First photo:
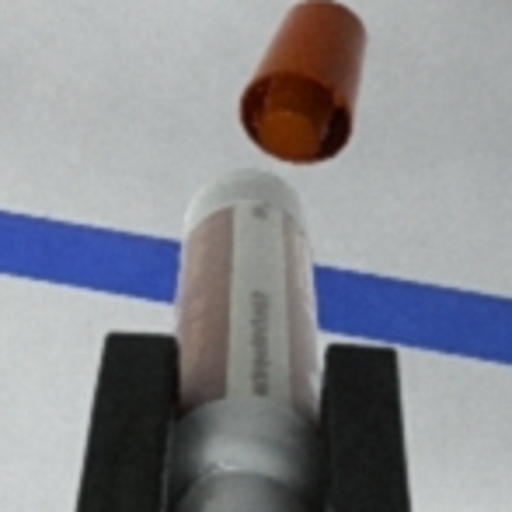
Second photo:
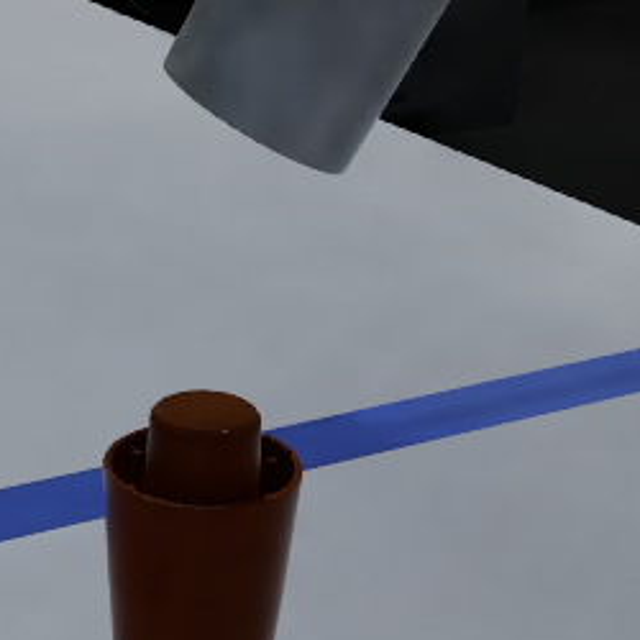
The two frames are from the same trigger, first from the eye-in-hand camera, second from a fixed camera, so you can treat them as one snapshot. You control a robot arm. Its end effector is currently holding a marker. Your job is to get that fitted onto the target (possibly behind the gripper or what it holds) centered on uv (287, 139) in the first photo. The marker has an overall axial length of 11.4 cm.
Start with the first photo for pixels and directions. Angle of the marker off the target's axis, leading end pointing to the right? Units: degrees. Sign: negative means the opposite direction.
-6
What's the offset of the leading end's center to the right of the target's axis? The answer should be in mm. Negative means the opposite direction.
-1.3
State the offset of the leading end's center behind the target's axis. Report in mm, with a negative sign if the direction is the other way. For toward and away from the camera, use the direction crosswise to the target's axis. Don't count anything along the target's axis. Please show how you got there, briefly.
The first photo: leading end at [246, 227], target at [287, 139]
The second photo: leading end at [253, 119], target at [205, 409]
Let g be the gap along the axis, d the offset away from the first photo's camera, and s the offset to the right in the first photo
s ≈ -1.3 mm
In the first photo it looks 13.7 mm out along the axis: 0.64 g + 0.77 d = 13.7
In the second photo it looks 24.0 mm out along the axis: 0.91 g - 0.13 d - 0.39 s = 24.0
Solving: g = 25.3 mm, d = -3.3 mm
=> -3.3
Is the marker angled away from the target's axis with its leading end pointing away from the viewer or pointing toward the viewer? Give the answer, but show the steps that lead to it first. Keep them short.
If it were straight, the marker would be seen about 43° from end-on
It's seen about 17° from end-on
Its rear end leans 43 - 17 = 26° toward the viewer, so its leading end points away from the viewer
=> Away
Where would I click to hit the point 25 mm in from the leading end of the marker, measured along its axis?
[245, 286]
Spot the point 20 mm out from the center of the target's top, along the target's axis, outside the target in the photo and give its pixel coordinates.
[258, 223]
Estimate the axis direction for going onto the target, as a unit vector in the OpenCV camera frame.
[0.25, -0.63, 0.74]
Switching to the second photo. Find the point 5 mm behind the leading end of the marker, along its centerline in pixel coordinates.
[284, 64]
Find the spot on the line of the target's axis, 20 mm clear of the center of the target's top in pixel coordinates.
[217, 188]
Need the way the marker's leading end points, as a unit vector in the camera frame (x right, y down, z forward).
[-0.48, 0.77, 0.43]
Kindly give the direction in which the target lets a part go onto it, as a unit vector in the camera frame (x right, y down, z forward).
[-0.02, 0.86, 0.51]
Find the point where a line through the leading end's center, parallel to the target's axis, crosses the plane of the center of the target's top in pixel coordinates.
[235, 400]
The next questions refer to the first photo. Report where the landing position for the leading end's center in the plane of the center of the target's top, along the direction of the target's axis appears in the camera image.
[285, 120]
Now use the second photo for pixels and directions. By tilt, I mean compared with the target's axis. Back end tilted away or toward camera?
away
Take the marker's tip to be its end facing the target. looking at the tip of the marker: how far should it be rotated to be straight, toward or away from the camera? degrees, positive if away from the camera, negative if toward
+4°
